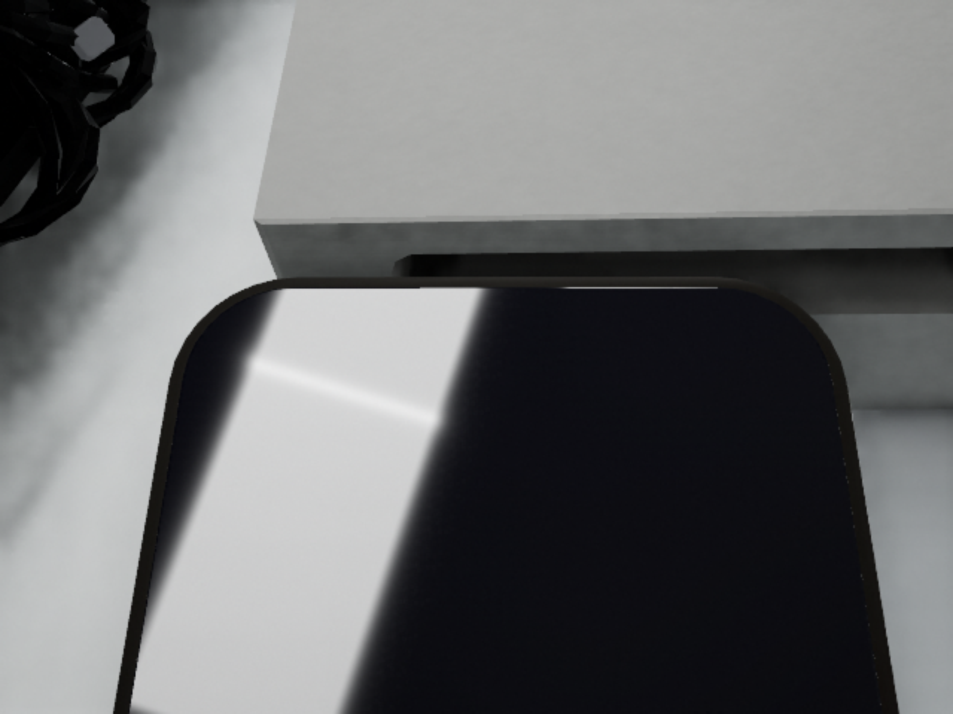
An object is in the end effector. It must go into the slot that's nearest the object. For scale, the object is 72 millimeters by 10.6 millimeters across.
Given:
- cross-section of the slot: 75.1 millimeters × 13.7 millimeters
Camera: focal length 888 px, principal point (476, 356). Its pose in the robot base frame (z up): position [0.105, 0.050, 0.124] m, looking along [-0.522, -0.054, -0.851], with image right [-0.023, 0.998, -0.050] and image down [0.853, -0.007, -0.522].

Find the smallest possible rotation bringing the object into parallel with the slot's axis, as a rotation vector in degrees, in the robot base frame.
[0, -8, 0]
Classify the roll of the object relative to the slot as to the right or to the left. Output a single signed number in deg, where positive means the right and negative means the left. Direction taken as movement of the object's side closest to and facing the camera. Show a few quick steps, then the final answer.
Across its leading end, its midline runs from (255, 289) to (758, 289)
Matched to the slot, that would run from (256, 291) to (759, 287)
So it's rolled about 1° to the right
Answer: 1
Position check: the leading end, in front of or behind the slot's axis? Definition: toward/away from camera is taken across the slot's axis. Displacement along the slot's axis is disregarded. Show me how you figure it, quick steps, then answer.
Leading end at (503, 289), slot at (695, 284)
Gap along the axis ≈ 5.9 mm
Pushed straight in, it lands at (504, 248)
Its miss has a component of 50.7 px toward the viewer
Scale that way ≈ 5.0 px/mm
Offset = 50.7 / 5.0 = 10.1 mm
Answer: In front
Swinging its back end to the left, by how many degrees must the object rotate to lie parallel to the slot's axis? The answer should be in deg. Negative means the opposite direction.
-1
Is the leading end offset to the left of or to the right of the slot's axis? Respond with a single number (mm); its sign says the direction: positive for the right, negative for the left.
-22.6
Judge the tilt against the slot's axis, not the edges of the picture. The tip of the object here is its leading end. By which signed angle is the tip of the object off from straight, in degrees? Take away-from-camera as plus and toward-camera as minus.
-8°
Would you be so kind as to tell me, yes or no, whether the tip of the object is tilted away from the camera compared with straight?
No
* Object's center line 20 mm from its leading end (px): (502, 457)
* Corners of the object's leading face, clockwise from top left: (243, 270), (769, 269), (748, 308), (265, 308)
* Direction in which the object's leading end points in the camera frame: [0.02, -0.92, 0.40]
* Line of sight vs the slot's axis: 55 deg
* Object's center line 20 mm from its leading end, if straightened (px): (502, 447)
